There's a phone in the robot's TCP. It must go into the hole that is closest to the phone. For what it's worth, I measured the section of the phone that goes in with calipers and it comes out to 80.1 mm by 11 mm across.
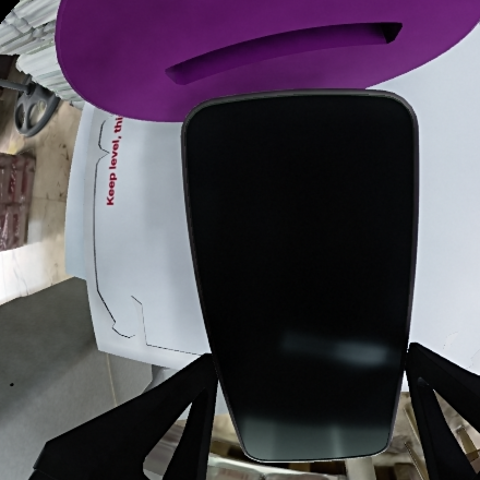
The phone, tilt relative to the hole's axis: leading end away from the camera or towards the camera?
Towards

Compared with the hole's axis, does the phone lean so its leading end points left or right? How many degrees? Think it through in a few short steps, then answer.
Leading end at (297, 91)
50 mm back along its center line: (303, 236)
If it were straight, that would be at (330, 234)
The difference has a component of 27.6 px left
At about 2.99 px/mm, that's 27.6 / 2.99 = 9.2 mm
Its tail end leans asin(9.2 / 50) = 11° that way, so its leading end points right
So: 11 degrees right
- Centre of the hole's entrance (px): (284, 44)
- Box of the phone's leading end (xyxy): [195, 89, 400, 106]
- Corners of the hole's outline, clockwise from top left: (161, 70), (405, 22), (392, 43), (179, 87)
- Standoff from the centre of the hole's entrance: 21.6 mm
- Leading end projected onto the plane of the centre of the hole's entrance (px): (285, 42)
